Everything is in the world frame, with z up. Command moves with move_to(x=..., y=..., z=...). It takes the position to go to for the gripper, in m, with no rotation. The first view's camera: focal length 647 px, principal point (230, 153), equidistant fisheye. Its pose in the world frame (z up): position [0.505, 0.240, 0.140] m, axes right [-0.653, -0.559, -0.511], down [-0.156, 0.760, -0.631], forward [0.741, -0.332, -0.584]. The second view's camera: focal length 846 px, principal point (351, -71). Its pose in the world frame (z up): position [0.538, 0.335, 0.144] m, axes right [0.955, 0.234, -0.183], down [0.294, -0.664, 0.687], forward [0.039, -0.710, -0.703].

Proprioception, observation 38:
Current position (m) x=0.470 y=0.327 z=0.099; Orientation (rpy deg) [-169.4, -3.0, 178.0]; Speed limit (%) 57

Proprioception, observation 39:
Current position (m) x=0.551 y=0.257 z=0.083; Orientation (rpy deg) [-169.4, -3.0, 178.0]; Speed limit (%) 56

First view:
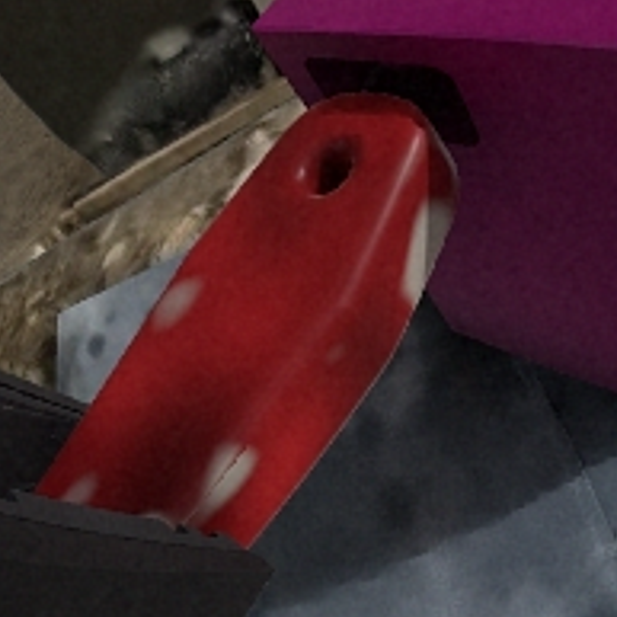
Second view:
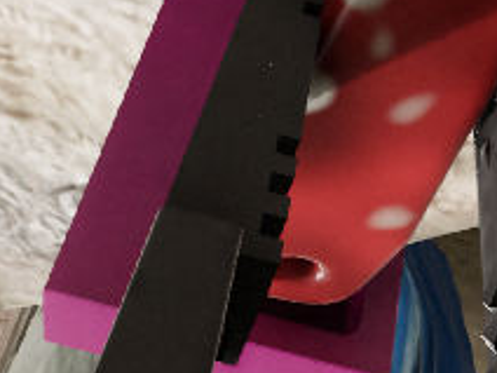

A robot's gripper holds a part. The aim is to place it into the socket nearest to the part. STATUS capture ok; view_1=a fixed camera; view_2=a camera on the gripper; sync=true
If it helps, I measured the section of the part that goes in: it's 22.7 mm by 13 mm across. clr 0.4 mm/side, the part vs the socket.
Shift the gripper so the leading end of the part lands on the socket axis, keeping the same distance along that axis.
move_to(x=0.554, y=0.257, z=0.084)
